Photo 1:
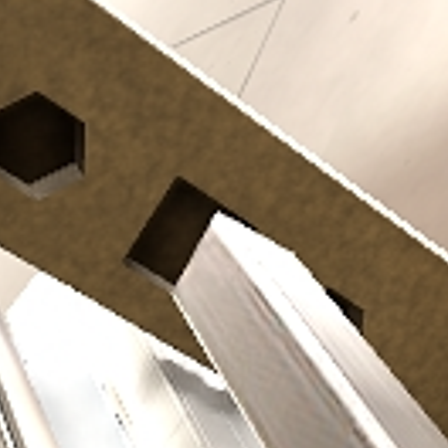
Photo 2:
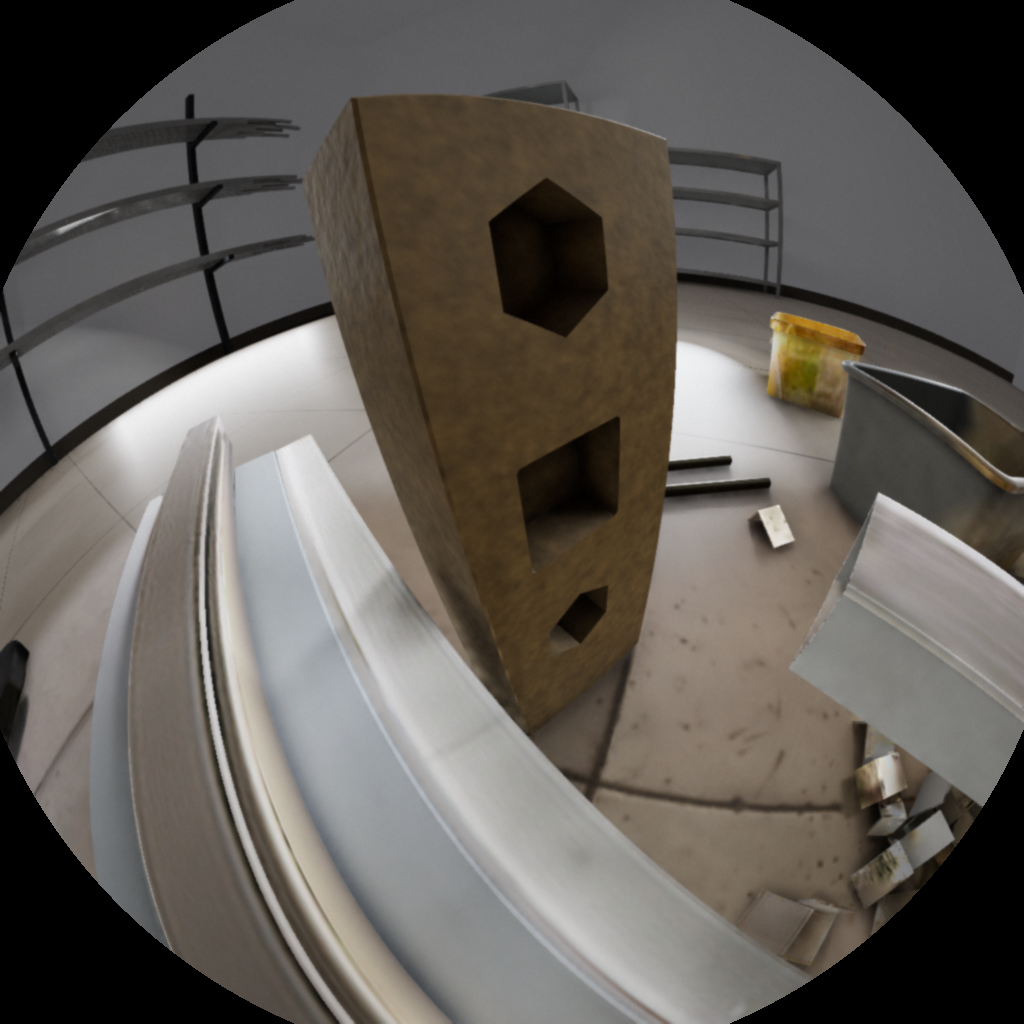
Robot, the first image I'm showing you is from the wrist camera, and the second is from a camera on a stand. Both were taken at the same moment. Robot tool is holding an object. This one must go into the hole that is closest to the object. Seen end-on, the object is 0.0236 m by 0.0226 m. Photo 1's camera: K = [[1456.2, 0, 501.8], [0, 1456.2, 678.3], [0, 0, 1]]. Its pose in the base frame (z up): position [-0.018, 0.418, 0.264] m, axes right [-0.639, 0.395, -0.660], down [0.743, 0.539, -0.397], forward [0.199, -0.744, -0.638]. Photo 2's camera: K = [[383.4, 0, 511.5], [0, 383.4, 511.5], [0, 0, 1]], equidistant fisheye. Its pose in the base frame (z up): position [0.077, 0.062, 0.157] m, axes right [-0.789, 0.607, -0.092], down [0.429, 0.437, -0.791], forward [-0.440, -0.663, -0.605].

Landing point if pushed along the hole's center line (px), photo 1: (183, 210)

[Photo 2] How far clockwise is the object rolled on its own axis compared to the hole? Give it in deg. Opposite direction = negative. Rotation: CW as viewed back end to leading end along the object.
-5
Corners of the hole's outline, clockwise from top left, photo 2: (516, 470), (620, 414), (617, 513), (532, 575)

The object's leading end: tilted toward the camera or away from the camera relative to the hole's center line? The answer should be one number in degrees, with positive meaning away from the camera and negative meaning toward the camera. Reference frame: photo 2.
1
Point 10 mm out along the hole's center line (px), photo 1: (199, 257)
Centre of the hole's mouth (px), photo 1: (191, 246)
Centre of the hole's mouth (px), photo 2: (576, 495)
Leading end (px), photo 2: (839, 583)

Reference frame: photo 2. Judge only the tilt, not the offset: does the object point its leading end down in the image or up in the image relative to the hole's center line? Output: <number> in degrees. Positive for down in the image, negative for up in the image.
0

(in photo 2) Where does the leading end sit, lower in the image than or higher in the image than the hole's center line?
Higher

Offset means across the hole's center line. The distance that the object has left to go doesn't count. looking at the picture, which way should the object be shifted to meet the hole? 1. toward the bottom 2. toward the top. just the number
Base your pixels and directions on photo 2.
1
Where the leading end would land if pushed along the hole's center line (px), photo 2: (598, 453)
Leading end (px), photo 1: (233, 275)
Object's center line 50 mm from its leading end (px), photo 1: (286, 349)
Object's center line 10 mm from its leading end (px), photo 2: (886, 612)
